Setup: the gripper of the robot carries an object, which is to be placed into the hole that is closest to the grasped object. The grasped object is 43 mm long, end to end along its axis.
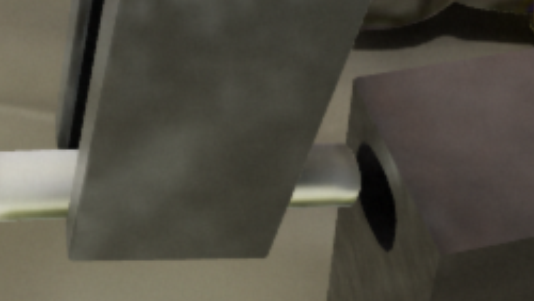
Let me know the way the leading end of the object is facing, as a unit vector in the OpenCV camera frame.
[0.96, -0.01, 0.27]
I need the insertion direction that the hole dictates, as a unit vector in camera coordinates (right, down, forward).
[0.97, -0.15, 0.21]
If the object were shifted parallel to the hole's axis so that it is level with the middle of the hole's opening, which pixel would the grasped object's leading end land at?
x=377, y=168
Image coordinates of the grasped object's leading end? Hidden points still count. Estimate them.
x=350, y=173
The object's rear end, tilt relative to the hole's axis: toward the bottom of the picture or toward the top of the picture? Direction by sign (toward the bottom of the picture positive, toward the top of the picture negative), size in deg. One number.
-8
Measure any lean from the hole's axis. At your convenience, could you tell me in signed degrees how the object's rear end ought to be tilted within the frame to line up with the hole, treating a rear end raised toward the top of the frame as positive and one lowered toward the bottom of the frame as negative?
-8°
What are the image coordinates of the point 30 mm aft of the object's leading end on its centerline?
x=94, y=183
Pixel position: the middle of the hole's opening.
x=375, y=196
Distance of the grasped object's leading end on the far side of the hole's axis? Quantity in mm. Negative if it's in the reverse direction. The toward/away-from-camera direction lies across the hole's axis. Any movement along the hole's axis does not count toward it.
-3
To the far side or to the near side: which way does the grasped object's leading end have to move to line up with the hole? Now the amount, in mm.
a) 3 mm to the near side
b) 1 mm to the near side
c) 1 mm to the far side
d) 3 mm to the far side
d
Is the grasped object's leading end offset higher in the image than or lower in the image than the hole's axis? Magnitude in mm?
Higher, 3 mm
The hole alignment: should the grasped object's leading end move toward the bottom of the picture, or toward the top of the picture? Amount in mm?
Down, 3 mm
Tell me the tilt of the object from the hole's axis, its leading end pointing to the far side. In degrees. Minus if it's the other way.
5
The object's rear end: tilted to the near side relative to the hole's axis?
Yes
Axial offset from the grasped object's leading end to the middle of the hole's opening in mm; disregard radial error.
3 mm
